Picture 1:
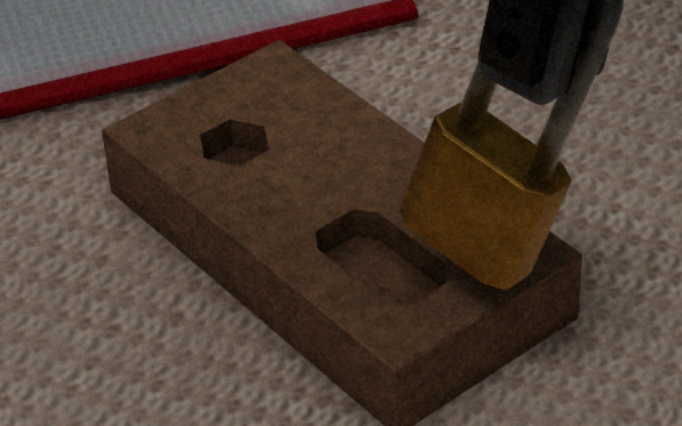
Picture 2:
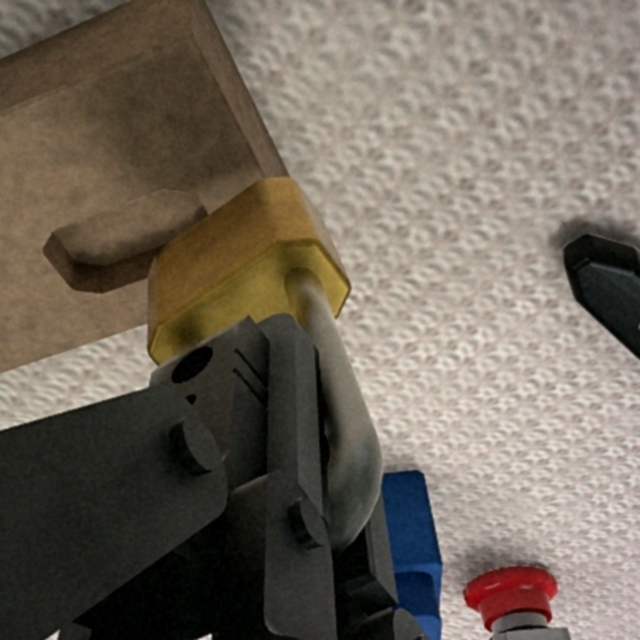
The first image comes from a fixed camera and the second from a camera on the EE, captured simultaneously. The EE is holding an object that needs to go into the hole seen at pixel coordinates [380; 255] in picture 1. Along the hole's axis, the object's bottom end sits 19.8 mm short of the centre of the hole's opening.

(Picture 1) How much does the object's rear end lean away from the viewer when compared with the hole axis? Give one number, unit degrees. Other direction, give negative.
3

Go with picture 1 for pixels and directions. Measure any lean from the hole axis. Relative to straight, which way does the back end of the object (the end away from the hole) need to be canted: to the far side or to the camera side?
Camera side

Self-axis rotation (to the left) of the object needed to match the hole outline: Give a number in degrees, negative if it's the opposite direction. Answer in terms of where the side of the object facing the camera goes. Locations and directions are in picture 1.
11

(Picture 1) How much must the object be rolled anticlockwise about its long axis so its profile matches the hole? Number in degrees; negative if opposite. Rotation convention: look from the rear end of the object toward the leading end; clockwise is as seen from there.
-11

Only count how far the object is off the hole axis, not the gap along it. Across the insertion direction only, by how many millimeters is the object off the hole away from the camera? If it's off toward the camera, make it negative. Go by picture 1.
-17.2 mm

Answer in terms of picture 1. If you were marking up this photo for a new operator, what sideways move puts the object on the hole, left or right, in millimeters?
Left, 21.5 mm

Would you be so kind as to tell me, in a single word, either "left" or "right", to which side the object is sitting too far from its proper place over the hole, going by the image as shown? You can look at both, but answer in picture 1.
right

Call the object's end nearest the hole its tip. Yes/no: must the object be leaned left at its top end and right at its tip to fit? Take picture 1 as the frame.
yes
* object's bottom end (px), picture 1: (463, 243)
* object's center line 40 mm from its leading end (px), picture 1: (514, 119)
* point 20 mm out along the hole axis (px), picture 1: (379, 198)
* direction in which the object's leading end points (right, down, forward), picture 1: [-0.27, 0.75, 0.61]
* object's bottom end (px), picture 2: (235, 248)
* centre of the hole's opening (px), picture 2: (131, 244)
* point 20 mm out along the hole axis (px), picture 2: (126, 306)
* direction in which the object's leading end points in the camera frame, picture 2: [-0.10, -0.49, 0.87]
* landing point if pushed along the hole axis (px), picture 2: (232, 187)
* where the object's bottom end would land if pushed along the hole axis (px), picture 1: (463, 299)
